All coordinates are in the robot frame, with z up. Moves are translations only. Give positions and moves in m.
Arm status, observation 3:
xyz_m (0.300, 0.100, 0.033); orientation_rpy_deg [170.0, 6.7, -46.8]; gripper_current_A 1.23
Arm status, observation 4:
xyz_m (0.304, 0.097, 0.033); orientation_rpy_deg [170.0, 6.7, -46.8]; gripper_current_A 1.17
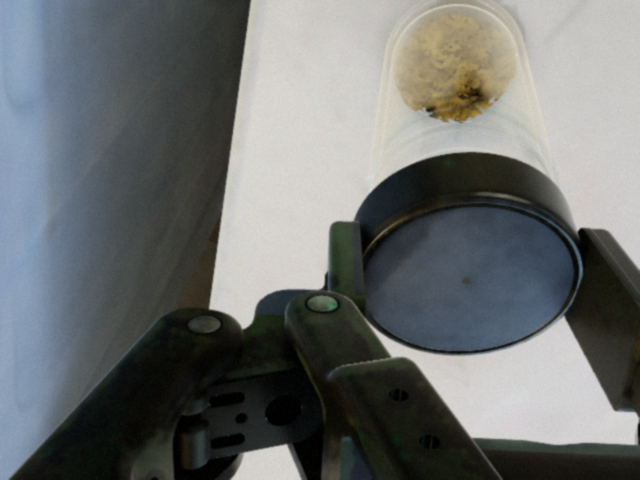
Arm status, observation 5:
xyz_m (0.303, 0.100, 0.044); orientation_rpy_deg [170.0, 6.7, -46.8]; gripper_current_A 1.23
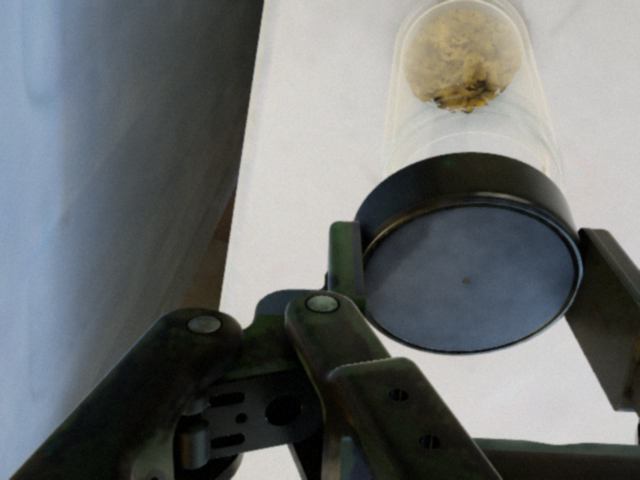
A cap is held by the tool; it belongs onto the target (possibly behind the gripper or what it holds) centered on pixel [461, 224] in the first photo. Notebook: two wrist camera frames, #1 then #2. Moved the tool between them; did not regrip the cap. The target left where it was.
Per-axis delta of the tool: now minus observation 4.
(-0.001, 0.003, 0.011)
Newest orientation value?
[170.0, 6.7, -46.8]
